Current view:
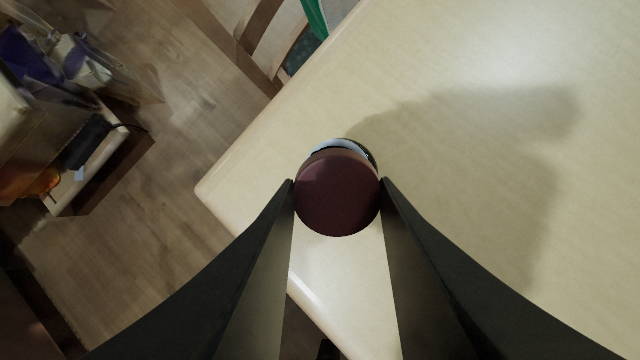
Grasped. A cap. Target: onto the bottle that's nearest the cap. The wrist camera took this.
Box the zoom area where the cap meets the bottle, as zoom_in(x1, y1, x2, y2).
zoom_in(230, 110, 410, 290)
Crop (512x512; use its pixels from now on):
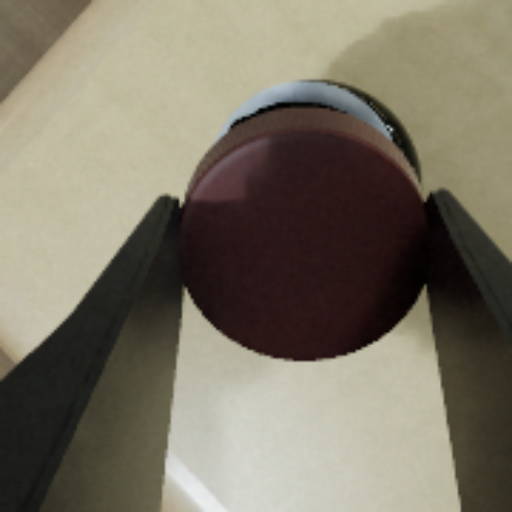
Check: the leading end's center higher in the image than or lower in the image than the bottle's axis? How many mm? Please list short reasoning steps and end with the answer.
Leading end at (302, 224), bottle at (301, 176)
Gap along the axis ≈ 13.7 mm
Pushed straight on, it lands at (310, 226)
Its miss has a component of 50.1 px down in the image
Scale that way ≈ 5.36 px/mm
Offset = 50.1 / 5.36 = 9.3 mm
So: lower, 9.3 mm
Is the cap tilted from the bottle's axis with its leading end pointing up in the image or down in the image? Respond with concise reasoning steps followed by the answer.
Leading end at (302, 224)
10 mm back along its center line: (303, 249)
If it were straight, that would be at (296, 222)
The difference has a component of 26.9 px down in the image
At about 6.41 px/mm, that's 26.9 / 6.41 = 4.2 mm
Its tail end leans asin(4.2 / 10) = 25° that way, so its leading end points up in the image
So: up
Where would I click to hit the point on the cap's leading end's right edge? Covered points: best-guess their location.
(425, 218)
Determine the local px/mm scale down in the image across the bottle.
5.3
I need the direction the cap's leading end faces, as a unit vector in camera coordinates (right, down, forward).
[0.05, -0.36, 0.93]
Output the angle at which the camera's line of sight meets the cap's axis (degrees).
23°
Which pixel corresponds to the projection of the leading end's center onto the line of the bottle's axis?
(292, 169)
